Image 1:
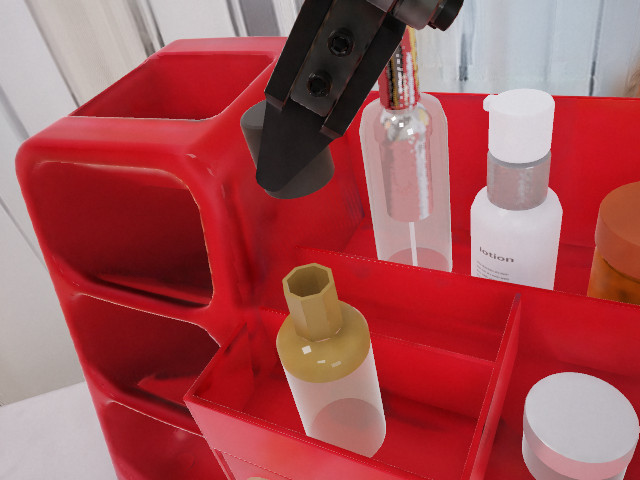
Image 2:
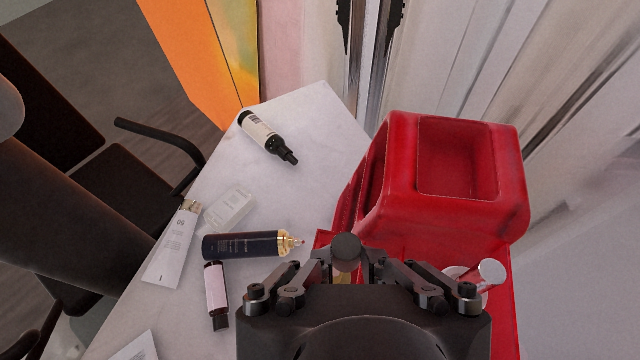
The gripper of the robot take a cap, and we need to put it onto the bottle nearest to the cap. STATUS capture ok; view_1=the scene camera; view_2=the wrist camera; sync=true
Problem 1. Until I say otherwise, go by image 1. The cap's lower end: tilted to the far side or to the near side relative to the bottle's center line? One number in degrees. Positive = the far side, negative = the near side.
-2
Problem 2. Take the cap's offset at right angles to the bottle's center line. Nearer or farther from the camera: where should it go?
nearer
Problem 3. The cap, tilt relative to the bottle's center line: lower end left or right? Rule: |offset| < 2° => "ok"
Right
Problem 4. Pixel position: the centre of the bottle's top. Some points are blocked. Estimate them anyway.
(308, 281)
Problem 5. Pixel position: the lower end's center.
(299, 179)
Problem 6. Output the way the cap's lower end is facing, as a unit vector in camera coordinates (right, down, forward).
[0.25, 0.77, 0.59]
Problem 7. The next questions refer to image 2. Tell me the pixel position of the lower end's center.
(345, 258)
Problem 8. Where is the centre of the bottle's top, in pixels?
(332, 269)
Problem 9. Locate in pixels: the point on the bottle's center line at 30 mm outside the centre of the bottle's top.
(331, 258)
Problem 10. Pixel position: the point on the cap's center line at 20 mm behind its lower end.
(346, 247)
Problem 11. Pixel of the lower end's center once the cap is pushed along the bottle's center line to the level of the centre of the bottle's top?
(344, 270)
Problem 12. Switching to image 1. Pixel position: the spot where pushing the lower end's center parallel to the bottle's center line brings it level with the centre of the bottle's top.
(319, 260)
